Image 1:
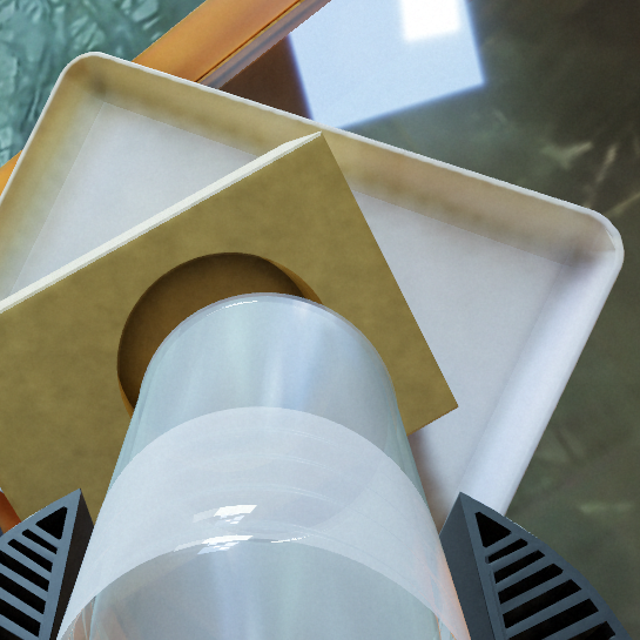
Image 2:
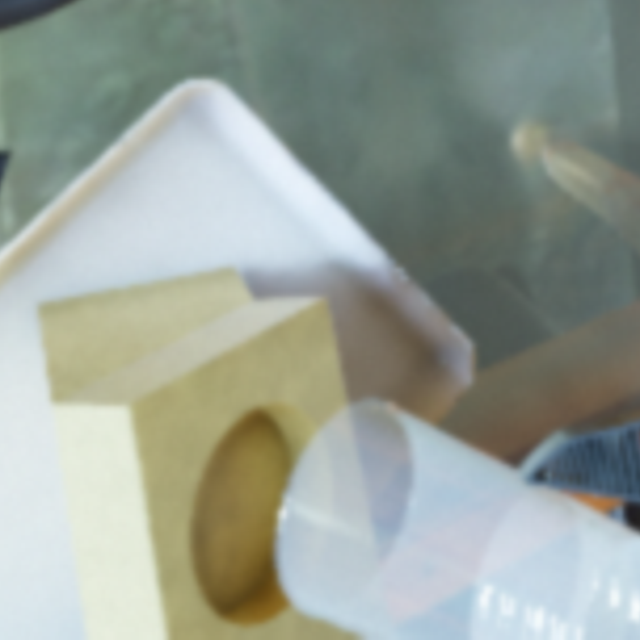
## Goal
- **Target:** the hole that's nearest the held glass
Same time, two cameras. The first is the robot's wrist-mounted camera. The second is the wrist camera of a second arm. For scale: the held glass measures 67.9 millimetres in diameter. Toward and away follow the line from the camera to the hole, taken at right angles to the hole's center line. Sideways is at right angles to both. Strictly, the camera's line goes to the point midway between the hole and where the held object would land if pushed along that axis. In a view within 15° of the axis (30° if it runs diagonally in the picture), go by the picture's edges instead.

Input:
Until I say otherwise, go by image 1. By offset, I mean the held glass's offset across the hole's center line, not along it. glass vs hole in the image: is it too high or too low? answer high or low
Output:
low
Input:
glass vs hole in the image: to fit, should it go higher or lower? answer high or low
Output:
high
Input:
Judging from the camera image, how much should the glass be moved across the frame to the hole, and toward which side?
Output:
4 mm toward the left
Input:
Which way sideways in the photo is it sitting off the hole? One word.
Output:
right
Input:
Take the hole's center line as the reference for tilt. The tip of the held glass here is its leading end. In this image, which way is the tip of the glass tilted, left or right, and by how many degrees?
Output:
Right, 13 degrees
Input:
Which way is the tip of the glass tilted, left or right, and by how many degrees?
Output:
Right, 13 degrees
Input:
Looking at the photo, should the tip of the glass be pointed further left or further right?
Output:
It should be pointed further left.
